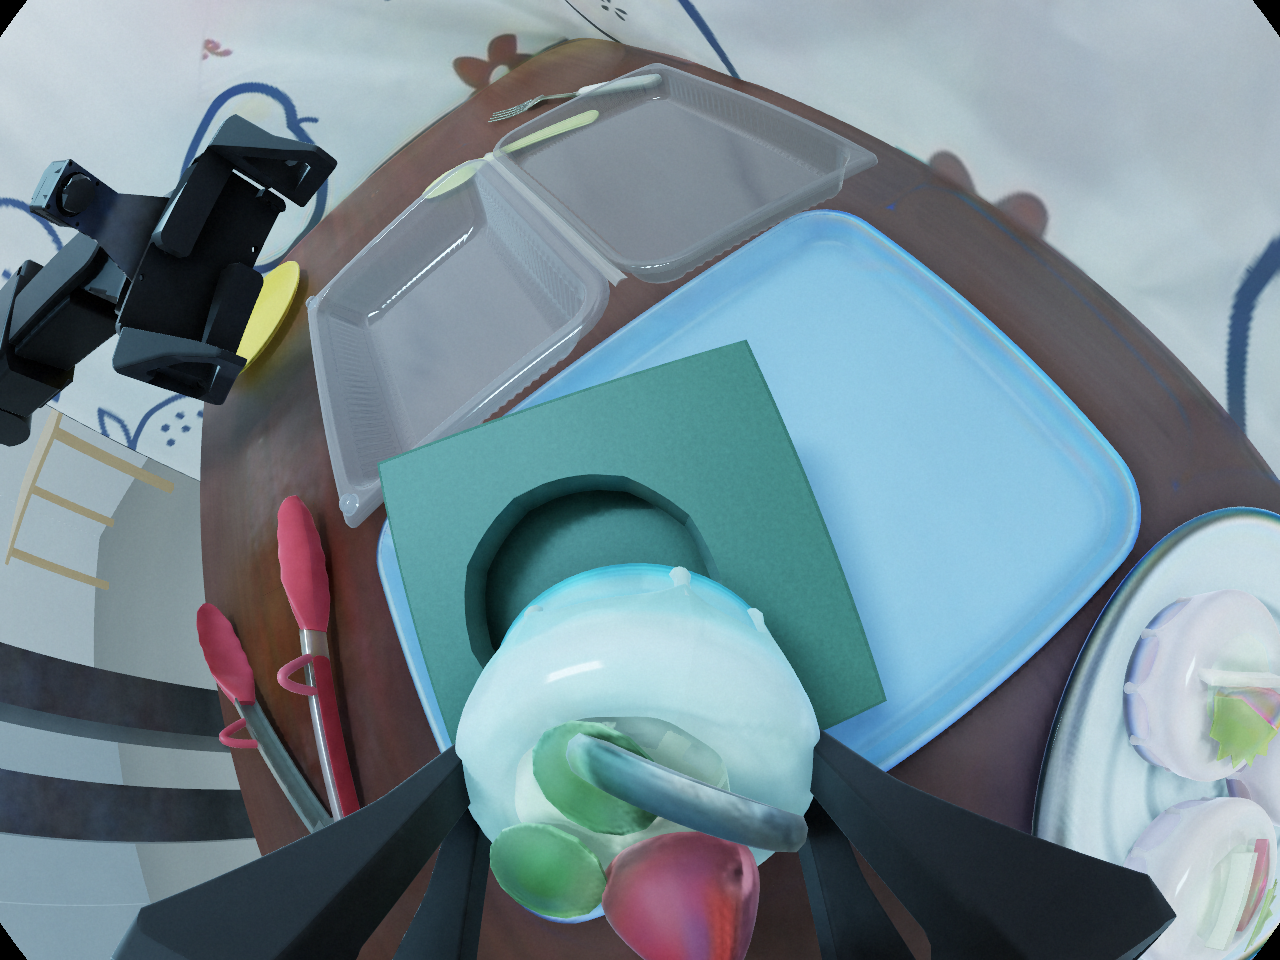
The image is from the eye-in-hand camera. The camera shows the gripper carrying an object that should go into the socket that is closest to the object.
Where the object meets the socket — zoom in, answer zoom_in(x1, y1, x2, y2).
zoom_in(380, 230, 1090, 940)
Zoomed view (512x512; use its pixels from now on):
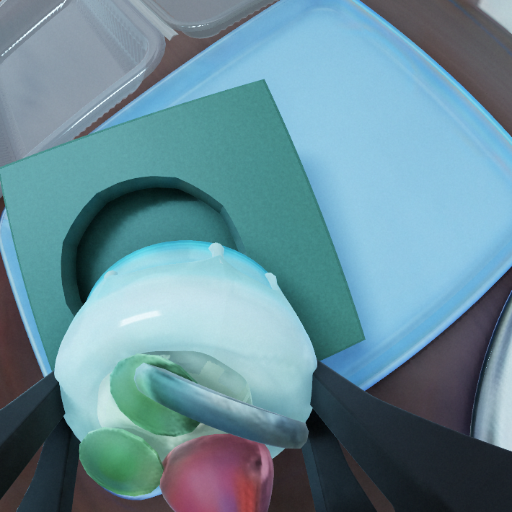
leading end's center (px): (186,338)
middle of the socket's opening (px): (151,268)
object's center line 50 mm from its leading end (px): (186,462)
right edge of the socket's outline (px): (247,267)
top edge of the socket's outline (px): (152,174)
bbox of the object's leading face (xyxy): [82, 240, 290, 413]
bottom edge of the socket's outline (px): (151,362)
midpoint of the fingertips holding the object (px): (186,377)
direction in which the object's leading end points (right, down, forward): [0.00, -0.17, 0.99]
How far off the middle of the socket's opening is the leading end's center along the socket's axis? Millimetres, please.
Unclear from nearly end-on: about 12 to 27 mm. A side view would help.
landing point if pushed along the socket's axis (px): (186,330)
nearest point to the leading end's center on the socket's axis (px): (145,267)
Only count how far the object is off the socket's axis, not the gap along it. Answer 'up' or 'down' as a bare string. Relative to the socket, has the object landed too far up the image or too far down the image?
down
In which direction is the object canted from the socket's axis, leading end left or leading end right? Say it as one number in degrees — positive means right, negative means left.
-0.8
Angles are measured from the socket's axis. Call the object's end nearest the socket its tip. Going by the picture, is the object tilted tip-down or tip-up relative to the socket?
tip-up
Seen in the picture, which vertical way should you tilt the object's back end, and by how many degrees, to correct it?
Up, 23.4°
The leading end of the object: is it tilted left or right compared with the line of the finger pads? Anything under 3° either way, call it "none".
none
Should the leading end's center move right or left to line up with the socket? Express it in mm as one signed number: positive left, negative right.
12.9
